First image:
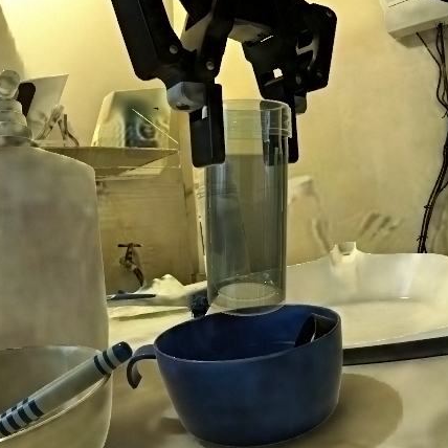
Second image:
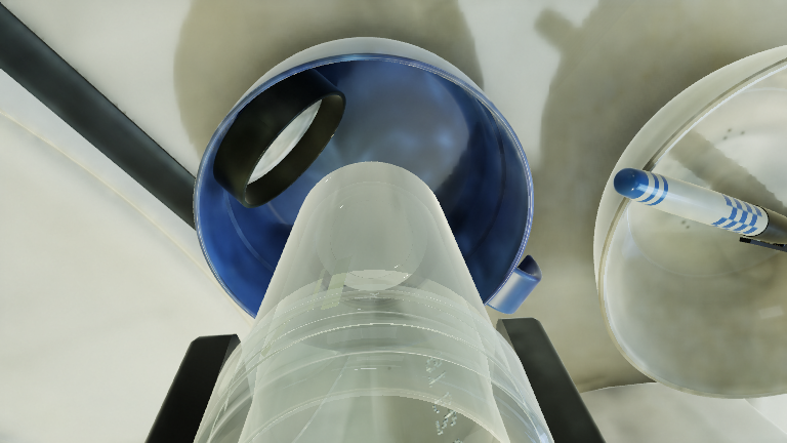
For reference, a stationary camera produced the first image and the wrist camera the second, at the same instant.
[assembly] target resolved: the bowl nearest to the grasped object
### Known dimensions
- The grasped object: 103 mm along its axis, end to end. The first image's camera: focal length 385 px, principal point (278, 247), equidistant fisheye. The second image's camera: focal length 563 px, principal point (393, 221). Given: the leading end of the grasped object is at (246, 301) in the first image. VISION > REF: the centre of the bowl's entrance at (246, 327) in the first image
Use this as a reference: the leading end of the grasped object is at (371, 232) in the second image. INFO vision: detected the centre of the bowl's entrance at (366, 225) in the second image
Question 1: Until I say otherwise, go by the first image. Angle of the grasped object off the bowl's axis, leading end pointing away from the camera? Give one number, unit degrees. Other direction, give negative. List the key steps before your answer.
If it were straight, the grasped object would be seen about 79° from end-on
It's seen about 69° from end-on
Its tail end leans 79 - 69 = 10° nearer to the camera, so its leading end points further from the camera
Answer: 10

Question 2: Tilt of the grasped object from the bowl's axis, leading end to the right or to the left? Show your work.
Leading end at (246, 301)
50 mm back along its center line: (246, 209)
If it were straight, that would be at (234, 209)
The difference has a component of 11.4 px to the right
At about 1.91 px/mm, that's 11.4 / 1.91 = 6.0 mm
Its tail end leans asin(6.0 / 50) = 7° that way, so its leading end points to the left
Answer: Left

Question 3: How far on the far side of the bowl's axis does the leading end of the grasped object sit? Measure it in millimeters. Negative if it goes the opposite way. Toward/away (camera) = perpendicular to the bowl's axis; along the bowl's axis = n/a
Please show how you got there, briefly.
The first image: leading end at (246, 301), bowl at (246, 327)
The second image: leading end at (371, 232), bowl at (366, 225)
Let g be the gap along the axis, d the offset away from the first image's camera, and s the offset to the right in the first image
s ≈ 2.5 mm
In the first image it looks 13.7 mm out along the axis: 0.97 g + 0.26 d = 13.7
In the second image it looks 2.1 mm out along the axis: 0.5 g + 0.73 d - 0.47 s = 2.1
Solving: g = 15.8 mm, d = -6.4 mm
Answer: -6.4
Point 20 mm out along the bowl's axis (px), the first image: (241, 293)
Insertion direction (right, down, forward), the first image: [0.13, 0.99, 0.07]
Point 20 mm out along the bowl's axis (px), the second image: (367, 260)
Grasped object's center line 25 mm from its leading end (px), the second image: (371, 265)
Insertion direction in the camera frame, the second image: [-0.05, -0.49, 0.87]
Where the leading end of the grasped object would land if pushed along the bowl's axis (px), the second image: (370, 206)
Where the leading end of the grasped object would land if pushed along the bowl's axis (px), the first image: (251, 329)

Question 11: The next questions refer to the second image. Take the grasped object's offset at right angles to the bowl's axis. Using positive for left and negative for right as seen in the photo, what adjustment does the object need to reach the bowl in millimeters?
+1.4 mm

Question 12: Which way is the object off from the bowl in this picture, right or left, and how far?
Right, 1.4 mm
